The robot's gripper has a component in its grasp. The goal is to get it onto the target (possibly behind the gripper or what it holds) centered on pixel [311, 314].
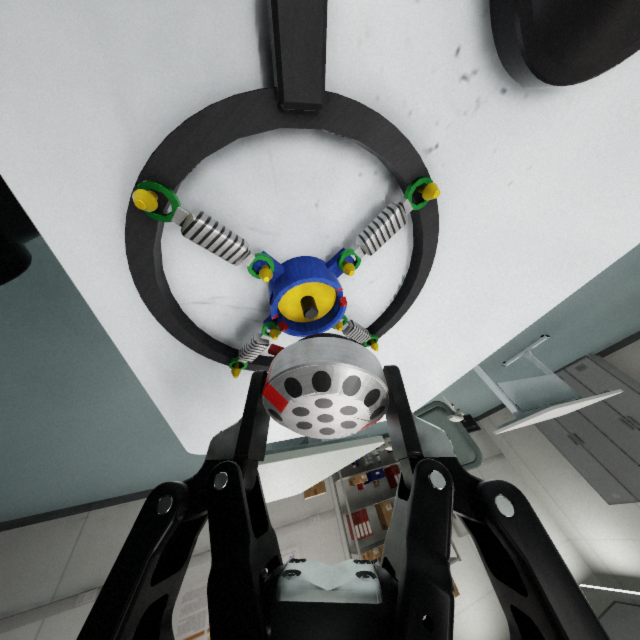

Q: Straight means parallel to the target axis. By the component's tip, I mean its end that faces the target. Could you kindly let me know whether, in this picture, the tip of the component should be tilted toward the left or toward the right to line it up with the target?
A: The tip should be tilted toward the left.

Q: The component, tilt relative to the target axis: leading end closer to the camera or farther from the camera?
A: farther

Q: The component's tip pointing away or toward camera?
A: away

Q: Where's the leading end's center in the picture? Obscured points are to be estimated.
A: [325, 362]

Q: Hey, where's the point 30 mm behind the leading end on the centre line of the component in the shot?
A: [325, 408]

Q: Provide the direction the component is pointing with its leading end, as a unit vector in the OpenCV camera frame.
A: [0.02, -0.58, 0.81]

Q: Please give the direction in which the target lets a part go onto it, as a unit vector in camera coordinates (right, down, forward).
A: [-0.23, -0.69, 0.68]

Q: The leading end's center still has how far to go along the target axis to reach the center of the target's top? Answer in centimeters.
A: 4.4 cm

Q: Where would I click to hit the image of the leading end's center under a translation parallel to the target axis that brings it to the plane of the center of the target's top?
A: [311, 314]

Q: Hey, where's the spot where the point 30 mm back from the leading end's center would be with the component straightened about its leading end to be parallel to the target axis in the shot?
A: [340, 411]
